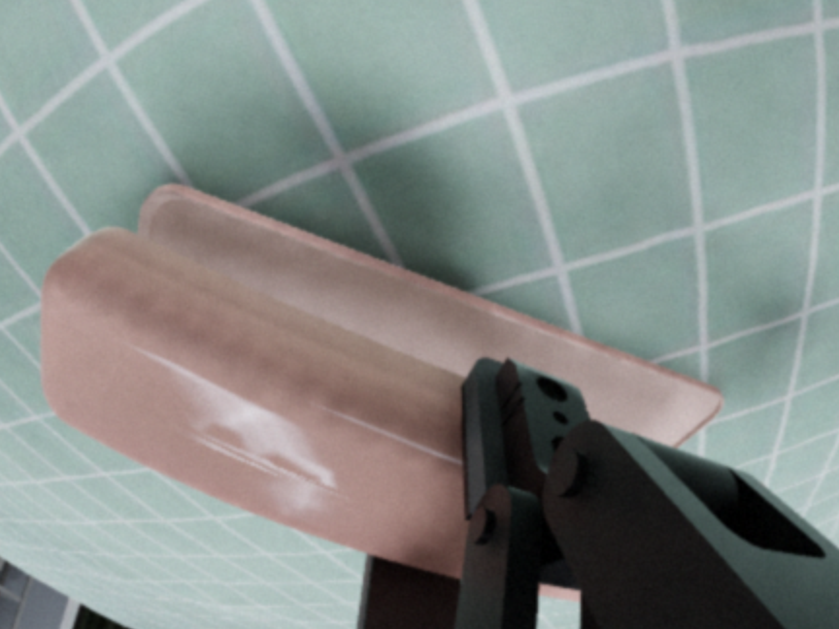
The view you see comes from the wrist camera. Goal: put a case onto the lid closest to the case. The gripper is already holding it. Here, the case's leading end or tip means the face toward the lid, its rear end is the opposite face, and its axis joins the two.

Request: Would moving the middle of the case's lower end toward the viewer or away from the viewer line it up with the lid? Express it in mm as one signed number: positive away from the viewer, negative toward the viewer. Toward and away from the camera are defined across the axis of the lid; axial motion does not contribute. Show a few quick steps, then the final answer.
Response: Leading end at (458, 459), lid at (459, 370)
Gap along the axis ≈ 35.8 mm
Pushed straight on, it lands at (455, 349)
Its miss has a component of 21.0 px toward the viewer
Scale that way ≈ 2.4 px/mm
Offset = 21.0 / 2.4 = 8.8 mm
=> 8.8
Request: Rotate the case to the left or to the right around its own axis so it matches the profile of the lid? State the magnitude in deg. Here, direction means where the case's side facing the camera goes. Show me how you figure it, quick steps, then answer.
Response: Across its leading end, its midline runs from (79, 295) to (731, 533)
Matched to the lid, that would run from (79, 295) to (731, 533)
So it's rolled about 0°
=> 0°
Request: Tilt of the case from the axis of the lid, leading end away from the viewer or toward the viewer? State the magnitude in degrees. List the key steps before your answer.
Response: If it were straight, the case would be seen about 58° from end-on
It's seen about 45° from end-on
Its rear end leans 58 - 45 = 13° toward the viewer, so its leading end points away from the viewer
=> Away, 13°
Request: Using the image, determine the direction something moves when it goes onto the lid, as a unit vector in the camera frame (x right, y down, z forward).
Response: [-0.01, -0.62, 0.78]
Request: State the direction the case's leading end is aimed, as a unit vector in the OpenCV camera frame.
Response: [0.00, -0.43, 0.90]
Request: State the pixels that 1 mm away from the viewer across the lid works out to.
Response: 2.3
